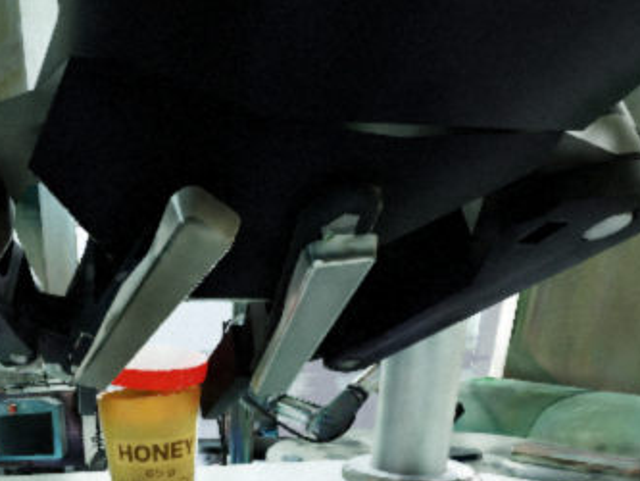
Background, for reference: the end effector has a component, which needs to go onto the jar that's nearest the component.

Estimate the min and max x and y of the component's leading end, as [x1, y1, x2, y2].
[88, 359, 206, 390]
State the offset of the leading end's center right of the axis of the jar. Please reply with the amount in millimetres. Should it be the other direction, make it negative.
0
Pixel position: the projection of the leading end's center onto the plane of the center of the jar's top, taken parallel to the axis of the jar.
(146, 390)
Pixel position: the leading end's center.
(145, 373)
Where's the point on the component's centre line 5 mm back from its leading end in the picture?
(146, 361)
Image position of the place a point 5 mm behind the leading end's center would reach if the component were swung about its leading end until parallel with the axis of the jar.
(145, 361)
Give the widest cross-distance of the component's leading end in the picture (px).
118 px
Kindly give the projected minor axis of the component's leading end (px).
31 px
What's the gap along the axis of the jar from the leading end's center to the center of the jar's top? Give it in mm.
8 mm
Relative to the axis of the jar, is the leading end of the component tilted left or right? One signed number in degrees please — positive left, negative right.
8
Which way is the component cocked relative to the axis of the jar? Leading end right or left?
Left
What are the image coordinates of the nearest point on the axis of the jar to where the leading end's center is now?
(145, 373)
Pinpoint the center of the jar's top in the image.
(146, 390)
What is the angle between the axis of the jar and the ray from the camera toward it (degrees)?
83°
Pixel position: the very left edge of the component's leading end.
(88, 371)
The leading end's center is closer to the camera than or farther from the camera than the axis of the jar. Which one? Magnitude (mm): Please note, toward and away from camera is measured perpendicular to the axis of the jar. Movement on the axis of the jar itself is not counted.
Hard to tell from this view: somewhere between 5 mm closer and 25 mm farther. I'd look again from closer, or from another side.
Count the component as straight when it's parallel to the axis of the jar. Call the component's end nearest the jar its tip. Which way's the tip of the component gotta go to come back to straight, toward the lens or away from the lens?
Toward
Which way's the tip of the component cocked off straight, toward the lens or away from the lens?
Away
